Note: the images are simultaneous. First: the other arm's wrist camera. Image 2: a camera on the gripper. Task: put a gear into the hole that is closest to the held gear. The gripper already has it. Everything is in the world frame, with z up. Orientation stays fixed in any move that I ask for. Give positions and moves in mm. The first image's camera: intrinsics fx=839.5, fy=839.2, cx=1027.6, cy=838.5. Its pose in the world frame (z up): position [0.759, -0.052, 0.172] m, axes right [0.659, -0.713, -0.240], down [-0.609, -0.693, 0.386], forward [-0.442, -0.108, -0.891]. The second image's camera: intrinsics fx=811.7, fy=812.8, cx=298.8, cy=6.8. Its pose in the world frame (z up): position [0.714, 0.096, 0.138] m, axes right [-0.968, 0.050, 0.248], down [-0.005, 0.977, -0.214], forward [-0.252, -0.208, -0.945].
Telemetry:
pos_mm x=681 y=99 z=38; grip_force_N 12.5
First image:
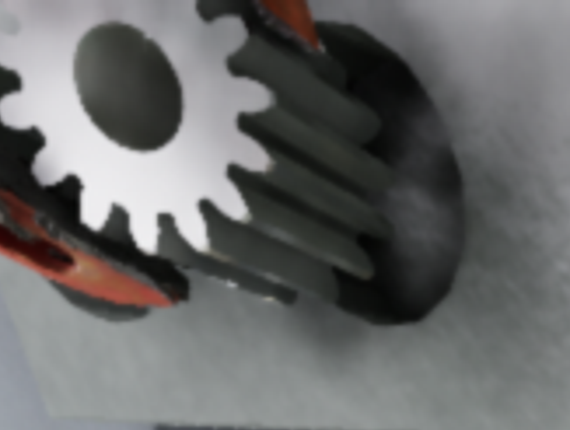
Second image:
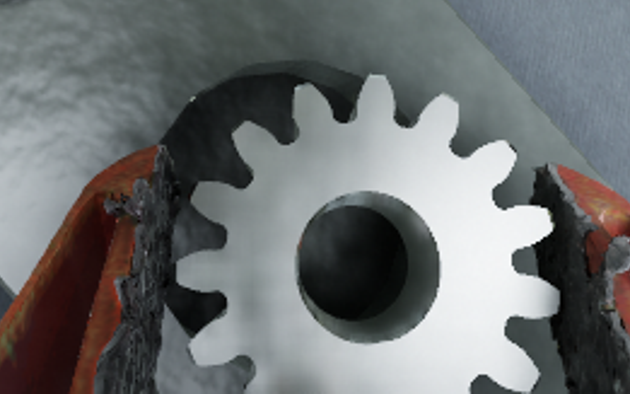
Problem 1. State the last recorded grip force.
12.5 N
